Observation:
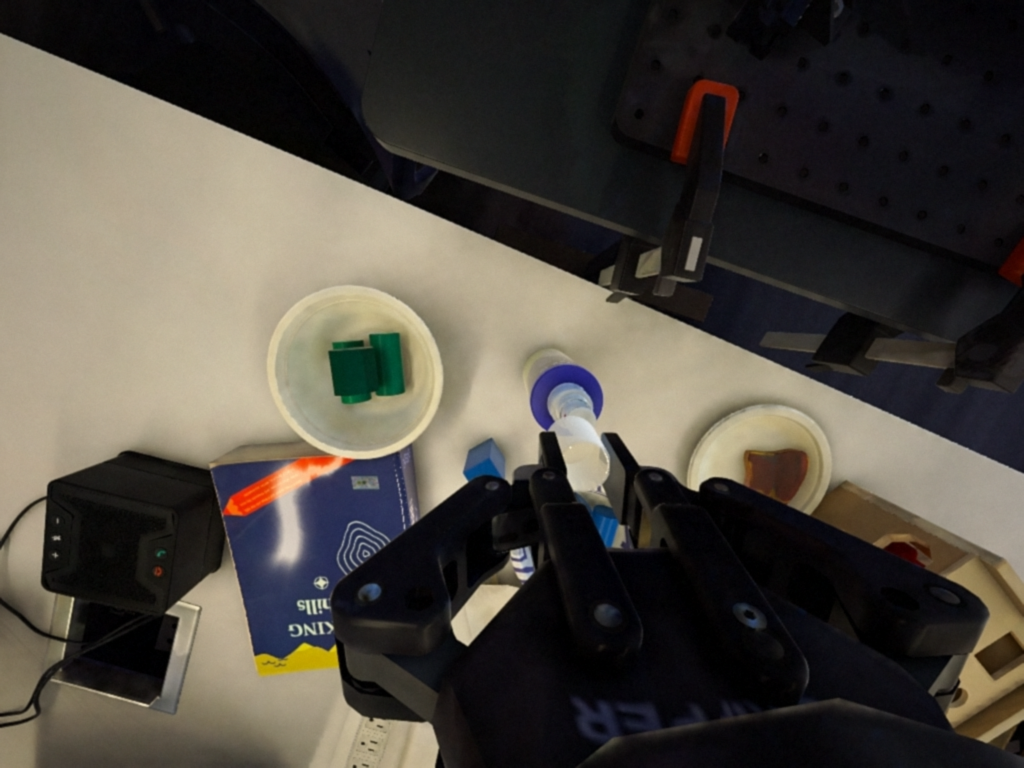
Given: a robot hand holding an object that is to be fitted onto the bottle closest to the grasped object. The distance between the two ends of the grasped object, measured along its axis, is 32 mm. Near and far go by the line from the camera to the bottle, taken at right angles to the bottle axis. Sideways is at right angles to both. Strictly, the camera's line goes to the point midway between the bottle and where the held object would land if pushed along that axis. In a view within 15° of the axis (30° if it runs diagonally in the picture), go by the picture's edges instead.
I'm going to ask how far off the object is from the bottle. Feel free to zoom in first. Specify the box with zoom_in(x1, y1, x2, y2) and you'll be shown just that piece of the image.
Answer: zoom_in(520, 380, 630, 490)
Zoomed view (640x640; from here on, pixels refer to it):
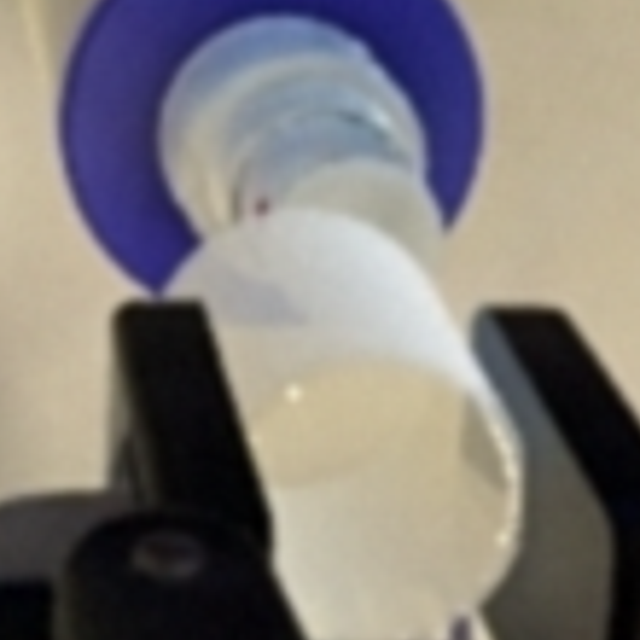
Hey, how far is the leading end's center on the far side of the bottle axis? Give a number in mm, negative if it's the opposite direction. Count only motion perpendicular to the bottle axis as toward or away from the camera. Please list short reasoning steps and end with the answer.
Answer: Leading end at (297, 355), bottle at (356, 245)
Gap along the axis ≈ 33.1 mm
Pushed straight on, it lands at (242, 243)
Its miss has a component of 57.3 px to the near side
Scale that way ≈ 9.96 px/mm
Offset = 57.3 / 9.96 = 5.8 mm
=> -5.8
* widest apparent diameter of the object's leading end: 300 px
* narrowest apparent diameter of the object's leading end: 283 px
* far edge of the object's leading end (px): (368, 477)
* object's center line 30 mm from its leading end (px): (370, 497)
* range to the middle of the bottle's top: 22.1 cm
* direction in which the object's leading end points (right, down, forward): [-0.02, -0.18, 0.98]
